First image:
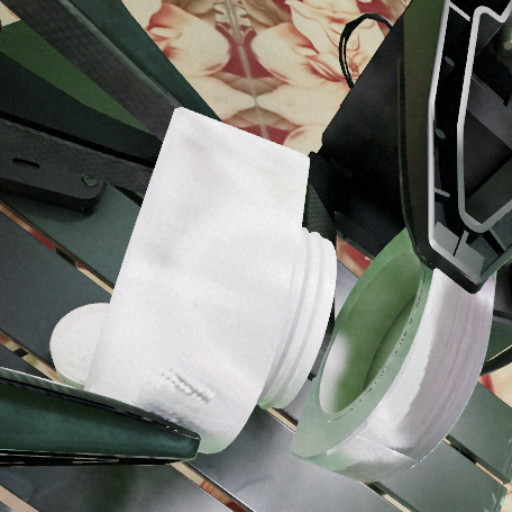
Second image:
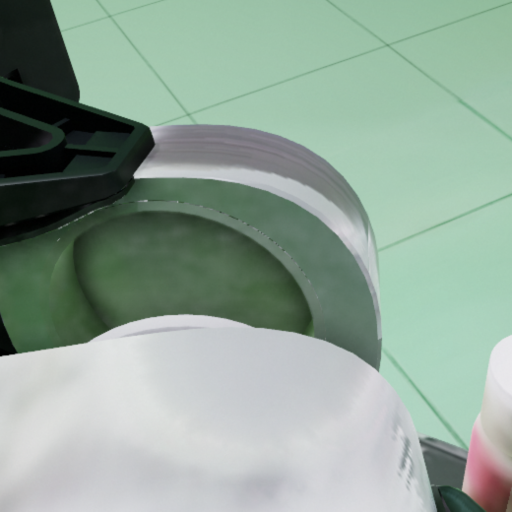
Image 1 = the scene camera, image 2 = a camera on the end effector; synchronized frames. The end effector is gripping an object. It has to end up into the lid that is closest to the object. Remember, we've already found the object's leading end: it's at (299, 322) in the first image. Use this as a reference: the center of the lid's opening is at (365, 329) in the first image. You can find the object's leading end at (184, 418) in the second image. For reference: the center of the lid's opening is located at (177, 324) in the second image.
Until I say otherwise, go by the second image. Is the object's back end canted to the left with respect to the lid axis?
no
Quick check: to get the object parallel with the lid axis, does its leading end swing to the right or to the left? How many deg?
12° right
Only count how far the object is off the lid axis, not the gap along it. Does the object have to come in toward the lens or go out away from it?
in
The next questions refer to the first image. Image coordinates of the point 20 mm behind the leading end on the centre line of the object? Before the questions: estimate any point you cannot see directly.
(199, 293)
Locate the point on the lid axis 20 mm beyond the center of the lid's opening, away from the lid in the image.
(280, 283)
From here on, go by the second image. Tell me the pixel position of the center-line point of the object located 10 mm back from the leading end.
(185, 486)
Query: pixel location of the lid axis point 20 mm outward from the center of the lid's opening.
(141, 437)
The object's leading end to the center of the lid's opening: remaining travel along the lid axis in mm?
12.6 mm
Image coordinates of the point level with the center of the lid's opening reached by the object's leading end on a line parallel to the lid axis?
(203, 350)
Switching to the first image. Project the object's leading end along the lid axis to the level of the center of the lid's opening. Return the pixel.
(351, 349)
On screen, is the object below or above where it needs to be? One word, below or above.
below
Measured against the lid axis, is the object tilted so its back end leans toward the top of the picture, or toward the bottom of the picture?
down
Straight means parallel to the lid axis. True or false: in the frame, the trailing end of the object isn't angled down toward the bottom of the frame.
False
